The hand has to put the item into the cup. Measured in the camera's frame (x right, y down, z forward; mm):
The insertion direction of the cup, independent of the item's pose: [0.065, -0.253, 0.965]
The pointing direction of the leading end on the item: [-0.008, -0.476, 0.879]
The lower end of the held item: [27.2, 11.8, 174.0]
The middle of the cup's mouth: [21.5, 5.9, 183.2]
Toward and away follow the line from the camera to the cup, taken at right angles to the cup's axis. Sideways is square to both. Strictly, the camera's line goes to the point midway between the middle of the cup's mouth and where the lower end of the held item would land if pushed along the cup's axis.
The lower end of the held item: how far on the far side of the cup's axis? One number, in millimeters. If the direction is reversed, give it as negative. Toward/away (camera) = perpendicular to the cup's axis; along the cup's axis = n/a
5

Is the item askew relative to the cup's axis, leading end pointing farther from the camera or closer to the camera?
Closer

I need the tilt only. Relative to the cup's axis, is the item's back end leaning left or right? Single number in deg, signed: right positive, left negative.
1

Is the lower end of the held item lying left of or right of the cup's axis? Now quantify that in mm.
5 mm right
